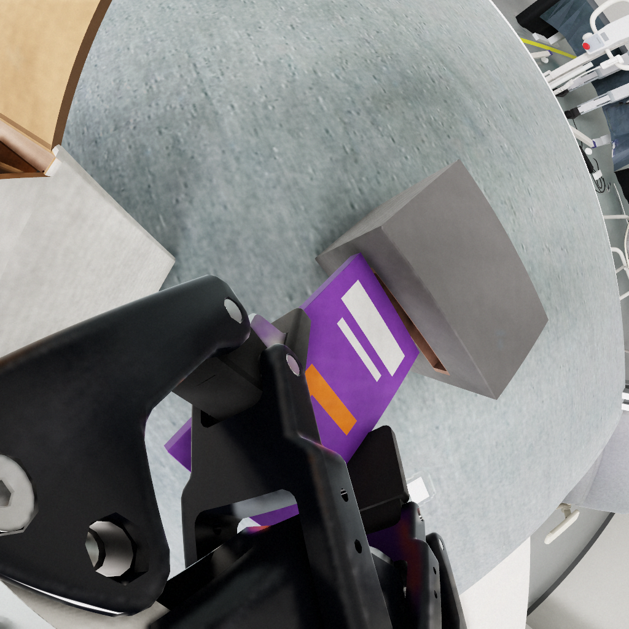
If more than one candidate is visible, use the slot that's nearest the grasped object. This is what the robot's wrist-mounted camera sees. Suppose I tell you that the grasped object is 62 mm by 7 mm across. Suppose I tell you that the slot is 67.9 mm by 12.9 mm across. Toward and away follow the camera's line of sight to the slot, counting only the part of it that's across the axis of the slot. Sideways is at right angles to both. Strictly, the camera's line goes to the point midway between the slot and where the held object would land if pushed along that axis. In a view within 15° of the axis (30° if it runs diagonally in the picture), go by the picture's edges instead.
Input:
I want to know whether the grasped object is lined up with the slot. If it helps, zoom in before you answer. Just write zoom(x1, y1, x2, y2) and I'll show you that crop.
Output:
zoom(250, 180, 560, 490)
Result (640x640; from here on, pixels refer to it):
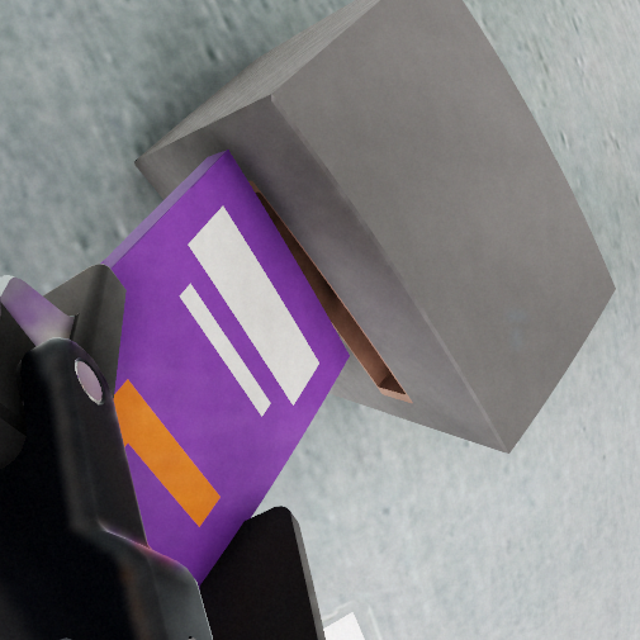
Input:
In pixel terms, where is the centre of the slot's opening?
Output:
[326, 299]
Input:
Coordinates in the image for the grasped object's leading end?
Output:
[284, 261]
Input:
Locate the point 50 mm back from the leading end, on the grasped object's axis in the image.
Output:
[168, 415]
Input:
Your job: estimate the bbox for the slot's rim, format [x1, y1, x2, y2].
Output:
[236, 191, 406, 395]
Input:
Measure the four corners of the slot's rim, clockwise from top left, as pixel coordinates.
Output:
[236, 196], [259, 191], [406, 395], [378, 386]
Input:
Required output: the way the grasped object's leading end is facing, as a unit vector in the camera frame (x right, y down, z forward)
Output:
[0.58, -0.62, 0.53]
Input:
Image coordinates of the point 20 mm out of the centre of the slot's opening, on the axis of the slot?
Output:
[273, 354]
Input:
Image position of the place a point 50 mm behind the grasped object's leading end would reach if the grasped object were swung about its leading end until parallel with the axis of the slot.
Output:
[133, 410]
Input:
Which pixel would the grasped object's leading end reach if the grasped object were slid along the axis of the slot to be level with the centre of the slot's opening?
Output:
[296, 250]
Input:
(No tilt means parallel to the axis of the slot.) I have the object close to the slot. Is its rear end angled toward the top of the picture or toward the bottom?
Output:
Bottom
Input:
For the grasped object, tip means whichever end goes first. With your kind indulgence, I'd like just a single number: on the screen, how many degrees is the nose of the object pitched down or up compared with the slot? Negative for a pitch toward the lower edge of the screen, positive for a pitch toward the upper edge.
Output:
+7°
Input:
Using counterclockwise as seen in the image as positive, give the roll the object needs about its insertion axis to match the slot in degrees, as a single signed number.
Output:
7
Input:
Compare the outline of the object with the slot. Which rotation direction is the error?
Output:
Clockwise
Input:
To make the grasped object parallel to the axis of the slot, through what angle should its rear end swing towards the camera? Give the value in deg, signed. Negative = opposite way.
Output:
-20
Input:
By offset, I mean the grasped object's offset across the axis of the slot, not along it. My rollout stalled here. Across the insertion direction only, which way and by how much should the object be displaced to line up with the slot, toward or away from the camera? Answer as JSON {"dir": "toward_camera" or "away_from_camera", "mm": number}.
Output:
{"dir": "away_from_camera", "mm": 9.1}
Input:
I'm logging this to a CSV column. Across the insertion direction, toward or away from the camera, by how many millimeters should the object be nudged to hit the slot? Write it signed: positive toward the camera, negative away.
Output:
-9.1
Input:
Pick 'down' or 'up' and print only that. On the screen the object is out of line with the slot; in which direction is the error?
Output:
up
